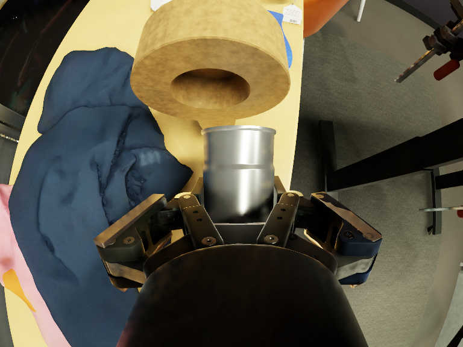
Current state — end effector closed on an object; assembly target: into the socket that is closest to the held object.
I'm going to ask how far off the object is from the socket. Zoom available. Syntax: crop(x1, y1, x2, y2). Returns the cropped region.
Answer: crop(140, 60, 390, 310)
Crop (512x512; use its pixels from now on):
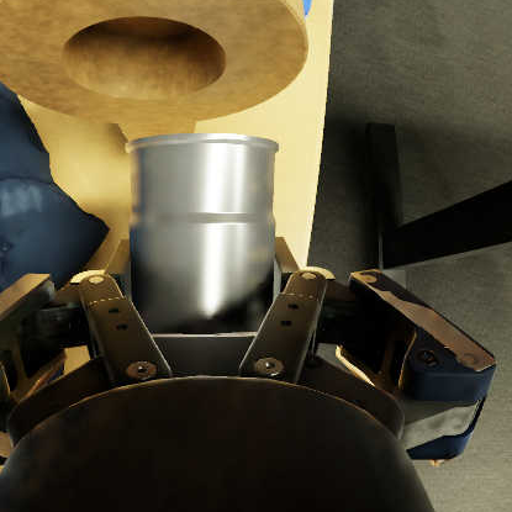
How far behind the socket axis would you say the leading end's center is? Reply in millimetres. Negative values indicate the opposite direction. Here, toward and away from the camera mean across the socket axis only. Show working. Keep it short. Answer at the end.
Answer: Leading end at [202, 145], socket at [143, 64]
Gap along the axis ≈ 23.2 mm
Pushed straight in, it lands at [201, 91]
Its miss has a component of 26.0 px away from the viewer
Scale that way ≈ 1.26 px/mm
Offset = 26.0 / 1.26 = 20.6 mm
Answer: 20.6
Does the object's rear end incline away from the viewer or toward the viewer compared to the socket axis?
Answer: Away
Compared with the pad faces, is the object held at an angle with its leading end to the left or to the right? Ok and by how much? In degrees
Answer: Right, 1 deg
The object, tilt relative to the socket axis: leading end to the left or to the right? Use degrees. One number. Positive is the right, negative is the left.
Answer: 0
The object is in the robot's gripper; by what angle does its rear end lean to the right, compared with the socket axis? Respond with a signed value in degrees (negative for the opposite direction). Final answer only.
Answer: 0
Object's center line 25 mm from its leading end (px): [202, 212]
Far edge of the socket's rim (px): [147, 99]
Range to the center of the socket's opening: 16.4 cm
